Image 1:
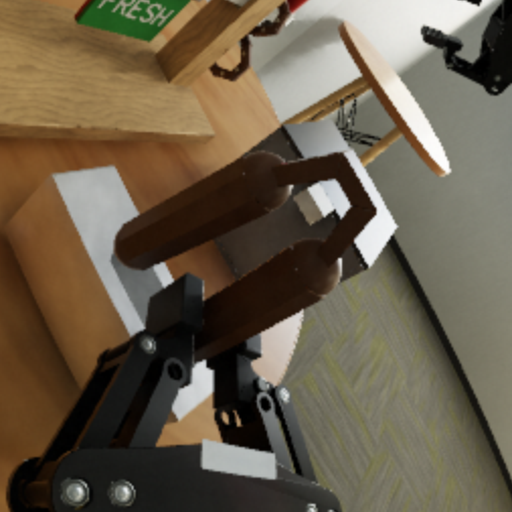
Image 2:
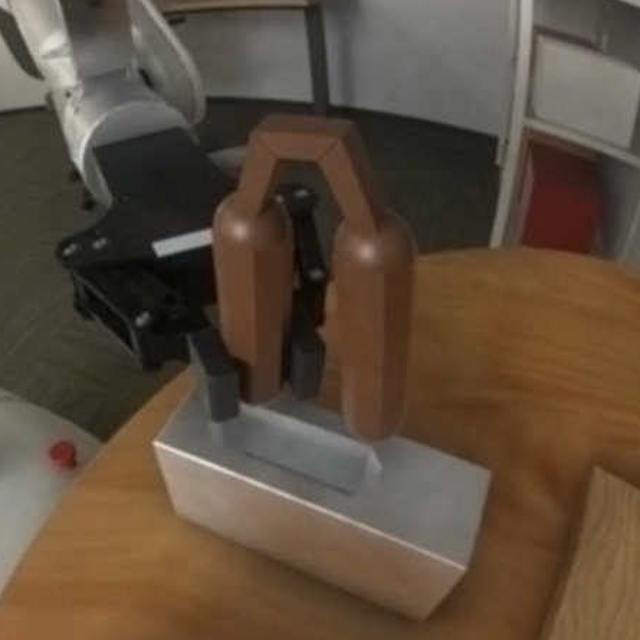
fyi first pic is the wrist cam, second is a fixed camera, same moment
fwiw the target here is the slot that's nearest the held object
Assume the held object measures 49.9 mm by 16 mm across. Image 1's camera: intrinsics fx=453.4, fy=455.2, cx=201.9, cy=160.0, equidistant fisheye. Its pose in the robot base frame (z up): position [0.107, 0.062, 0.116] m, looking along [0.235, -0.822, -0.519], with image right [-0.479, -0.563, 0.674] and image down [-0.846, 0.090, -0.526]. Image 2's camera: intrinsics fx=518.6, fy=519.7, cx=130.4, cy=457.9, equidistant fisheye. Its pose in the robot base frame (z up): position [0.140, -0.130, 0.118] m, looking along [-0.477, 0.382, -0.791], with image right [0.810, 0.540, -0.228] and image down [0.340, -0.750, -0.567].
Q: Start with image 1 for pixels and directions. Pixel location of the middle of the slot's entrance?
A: [154, 307]
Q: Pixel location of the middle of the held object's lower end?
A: [147, 300]
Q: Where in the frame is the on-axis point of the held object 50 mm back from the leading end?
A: [266, 236]
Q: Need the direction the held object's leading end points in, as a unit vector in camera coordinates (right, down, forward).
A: [-0.70, 0.51, 0.50]
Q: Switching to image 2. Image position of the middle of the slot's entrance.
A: [292, 445]
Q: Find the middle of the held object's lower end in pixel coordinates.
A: [313, 413]
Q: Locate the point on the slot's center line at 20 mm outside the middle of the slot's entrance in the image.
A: [294, 398]
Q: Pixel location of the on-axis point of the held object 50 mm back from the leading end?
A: [313, 264]
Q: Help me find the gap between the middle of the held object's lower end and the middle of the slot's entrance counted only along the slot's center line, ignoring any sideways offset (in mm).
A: 6.8 mm
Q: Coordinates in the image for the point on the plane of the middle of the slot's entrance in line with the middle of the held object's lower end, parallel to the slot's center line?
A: [312, 428]
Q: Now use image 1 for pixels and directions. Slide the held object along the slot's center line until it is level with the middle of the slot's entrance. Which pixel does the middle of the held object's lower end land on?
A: [135, 307]
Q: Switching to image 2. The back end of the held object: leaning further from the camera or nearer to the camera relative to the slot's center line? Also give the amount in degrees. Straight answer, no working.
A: Nearer, 1 deg
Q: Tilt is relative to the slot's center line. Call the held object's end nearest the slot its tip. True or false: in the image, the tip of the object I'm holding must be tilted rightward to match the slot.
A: False
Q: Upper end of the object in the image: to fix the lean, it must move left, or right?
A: right
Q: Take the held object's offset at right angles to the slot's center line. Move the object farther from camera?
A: No
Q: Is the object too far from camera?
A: Yes
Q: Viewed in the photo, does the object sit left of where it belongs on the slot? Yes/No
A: No
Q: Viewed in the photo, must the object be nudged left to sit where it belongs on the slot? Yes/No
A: Yes
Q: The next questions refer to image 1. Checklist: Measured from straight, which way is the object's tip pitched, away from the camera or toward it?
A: The tip is pitched 2° toward the camera.
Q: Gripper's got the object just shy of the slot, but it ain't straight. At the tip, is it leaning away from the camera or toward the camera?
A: Toward
